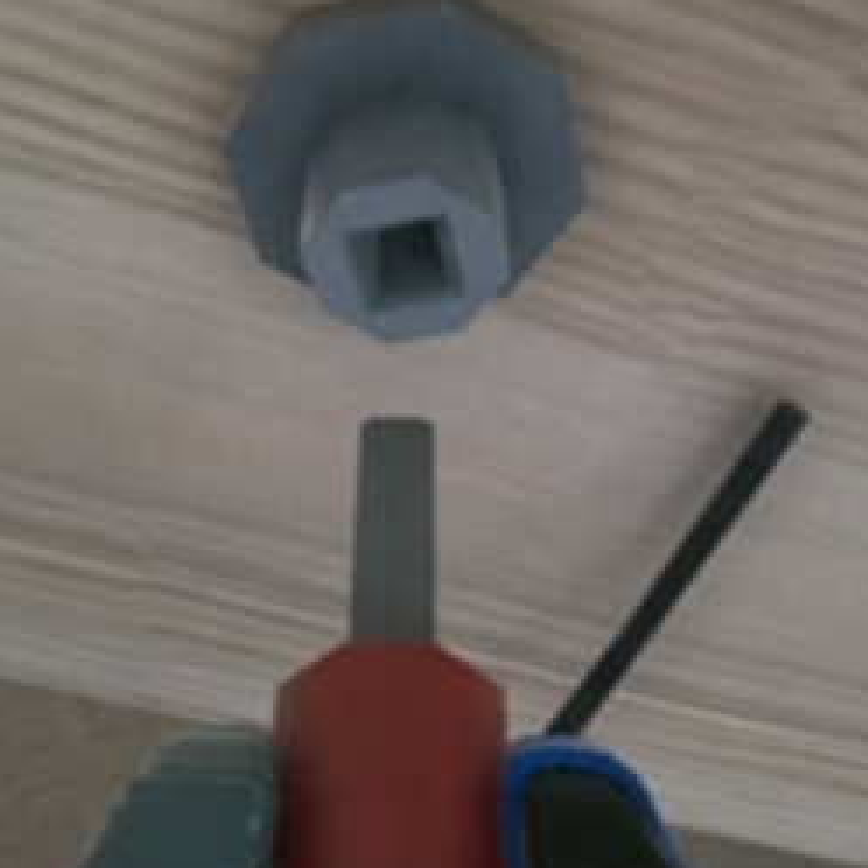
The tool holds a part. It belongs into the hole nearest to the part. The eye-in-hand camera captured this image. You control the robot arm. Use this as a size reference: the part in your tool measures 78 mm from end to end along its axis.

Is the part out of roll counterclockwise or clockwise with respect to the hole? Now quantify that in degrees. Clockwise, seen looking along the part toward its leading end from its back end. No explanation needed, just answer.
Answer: 12.1° clockwise

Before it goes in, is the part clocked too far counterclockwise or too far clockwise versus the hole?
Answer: clockwise

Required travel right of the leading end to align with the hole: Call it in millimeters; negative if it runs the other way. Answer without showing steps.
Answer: 0.4

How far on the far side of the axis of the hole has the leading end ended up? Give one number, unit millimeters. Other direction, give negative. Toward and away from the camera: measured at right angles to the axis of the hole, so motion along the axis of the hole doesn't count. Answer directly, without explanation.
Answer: -2.1

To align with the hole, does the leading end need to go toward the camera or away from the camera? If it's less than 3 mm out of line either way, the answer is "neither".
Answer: neither

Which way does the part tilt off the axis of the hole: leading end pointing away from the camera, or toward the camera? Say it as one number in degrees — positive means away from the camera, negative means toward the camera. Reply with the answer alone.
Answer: 0.5

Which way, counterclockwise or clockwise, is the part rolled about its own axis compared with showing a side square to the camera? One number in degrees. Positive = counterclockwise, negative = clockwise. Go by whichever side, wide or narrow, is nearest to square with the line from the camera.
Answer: 1.7

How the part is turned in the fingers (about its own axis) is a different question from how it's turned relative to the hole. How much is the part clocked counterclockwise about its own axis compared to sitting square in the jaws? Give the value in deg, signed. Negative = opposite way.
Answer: 2.1

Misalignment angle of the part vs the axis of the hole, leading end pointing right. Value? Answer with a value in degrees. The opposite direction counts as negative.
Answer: 0.2

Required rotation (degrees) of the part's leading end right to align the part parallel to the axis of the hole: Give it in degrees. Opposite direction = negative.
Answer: -0.2

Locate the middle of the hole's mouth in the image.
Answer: (404, 264)

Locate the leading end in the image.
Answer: (397, 437)

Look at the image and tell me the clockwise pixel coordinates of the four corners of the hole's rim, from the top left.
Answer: (345, 233), (443, 216), (462, 294), (368, 311)

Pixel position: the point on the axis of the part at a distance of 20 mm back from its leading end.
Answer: (394, 582)

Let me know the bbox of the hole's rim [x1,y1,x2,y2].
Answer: [345, 216, 462, 311]

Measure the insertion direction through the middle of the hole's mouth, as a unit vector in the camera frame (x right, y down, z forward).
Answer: [0.02, -0.63, 0.77]

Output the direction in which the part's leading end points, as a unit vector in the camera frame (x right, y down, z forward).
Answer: [0.02, -0.63, 0.78]

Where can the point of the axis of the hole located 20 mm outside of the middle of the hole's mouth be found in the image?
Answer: (403, 369)

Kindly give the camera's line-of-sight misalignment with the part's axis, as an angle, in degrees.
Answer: 42.3

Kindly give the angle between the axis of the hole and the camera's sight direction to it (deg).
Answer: 35.8

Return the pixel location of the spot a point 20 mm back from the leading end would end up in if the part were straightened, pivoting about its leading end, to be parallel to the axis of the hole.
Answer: (395, 584)

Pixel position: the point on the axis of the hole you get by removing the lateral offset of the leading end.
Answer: (401, 452)

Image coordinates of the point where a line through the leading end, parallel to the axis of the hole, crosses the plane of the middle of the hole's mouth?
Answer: (401, 250)
